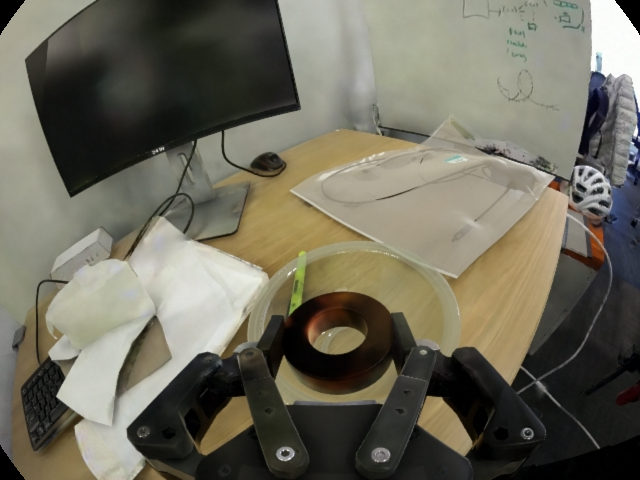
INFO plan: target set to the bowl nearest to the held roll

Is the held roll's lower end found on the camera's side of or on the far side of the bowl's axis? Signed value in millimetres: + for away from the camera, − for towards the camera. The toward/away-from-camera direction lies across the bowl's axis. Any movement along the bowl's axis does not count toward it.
-45.3
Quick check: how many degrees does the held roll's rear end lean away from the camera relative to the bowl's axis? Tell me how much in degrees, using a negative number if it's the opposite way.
9.2
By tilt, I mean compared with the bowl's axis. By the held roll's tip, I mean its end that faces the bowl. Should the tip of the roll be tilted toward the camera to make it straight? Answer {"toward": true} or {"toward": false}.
{"toward": false}
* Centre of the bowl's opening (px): (354,312)
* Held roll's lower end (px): (340,348)
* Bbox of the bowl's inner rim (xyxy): [261, 248, 449, 406]
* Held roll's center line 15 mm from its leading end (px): (337,333)
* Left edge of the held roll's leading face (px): (287,354)
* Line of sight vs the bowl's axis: 34.2°
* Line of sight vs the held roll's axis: 36.1°
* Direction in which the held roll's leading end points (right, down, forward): [0.15, 0.85, 0.50]
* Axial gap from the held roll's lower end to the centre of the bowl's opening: 29.7 mm
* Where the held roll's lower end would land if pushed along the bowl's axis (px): (344,366)
